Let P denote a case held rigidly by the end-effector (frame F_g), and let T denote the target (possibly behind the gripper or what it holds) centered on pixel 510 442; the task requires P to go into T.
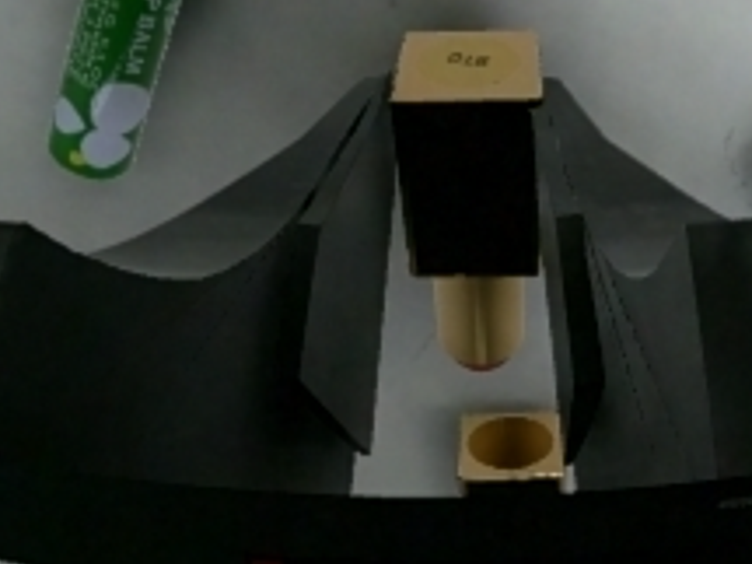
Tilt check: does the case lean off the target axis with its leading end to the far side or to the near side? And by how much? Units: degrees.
15 deg to the far side
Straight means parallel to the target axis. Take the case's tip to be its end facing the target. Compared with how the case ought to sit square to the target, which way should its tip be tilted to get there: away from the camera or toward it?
Toward it
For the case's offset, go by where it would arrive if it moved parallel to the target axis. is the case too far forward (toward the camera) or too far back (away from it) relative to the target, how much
too far forward, 2.7 mm
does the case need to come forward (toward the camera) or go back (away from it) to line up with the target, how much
back, 2.7 mm
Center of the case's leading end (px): (482, 351)
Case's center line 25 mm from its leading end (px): (477, 262)
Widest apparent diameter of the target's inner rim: 87 px
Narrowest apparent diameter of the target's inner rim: 53 px
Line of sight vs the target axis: 50 deg
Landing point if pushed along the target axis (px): (488, 450)
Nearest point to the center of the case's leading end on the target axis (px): (505, 342)
